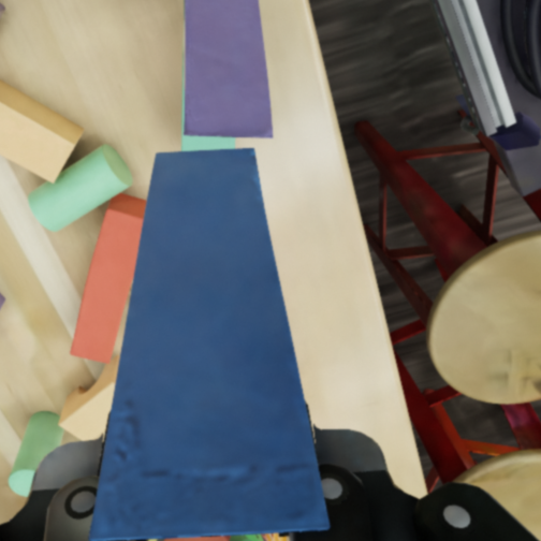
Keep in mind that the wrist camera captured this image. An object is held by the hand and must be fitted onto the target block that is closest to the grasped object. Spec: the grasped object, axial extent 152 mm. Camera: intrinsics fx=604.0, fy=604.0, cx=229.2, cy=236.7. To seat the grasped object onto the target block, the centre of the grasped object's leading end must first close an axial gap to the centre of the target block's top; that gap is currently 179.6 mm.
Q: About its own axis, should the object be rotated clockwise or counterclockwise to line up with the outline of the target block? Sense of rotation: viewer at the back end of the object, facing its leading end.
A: Clockwise
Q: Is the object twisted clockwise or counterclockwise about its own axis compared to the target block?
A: Counterclockwise
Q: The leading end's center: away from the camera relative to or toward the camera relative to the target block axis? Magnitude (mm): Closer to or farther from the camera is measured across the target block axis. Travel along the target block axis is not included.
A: 8.1 mm toward
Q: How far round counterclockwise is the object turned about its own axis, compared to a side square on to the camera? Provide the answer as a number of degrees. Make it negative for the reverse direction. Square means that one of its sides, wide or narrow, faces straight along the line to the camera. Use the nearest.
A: 2
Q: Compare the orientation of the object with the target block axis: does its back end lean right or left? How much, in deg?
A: 0°
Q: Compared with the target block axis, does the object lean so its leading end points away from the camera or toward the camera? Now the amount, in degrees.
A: 1° toward
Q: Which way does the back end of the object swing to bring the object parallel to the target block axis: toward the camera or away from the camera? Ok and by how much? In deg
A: 1° toward
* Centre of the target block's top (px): (209, 122)
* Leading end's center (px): (209, 238)
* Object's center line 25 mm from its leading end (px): (209, 272)
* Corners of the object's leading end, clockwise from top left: (155, 150), (254, 146), (255, 313), (170, 317)
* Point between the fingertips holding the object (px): (209, 368)
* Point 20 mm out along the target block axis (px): (209, 131)
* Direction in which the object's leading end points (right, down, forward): [-0.03, -0.48, 0.87]
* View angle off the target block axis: 17°
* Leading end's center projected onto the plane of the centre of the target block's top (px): (208, 109)
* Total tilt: 1°
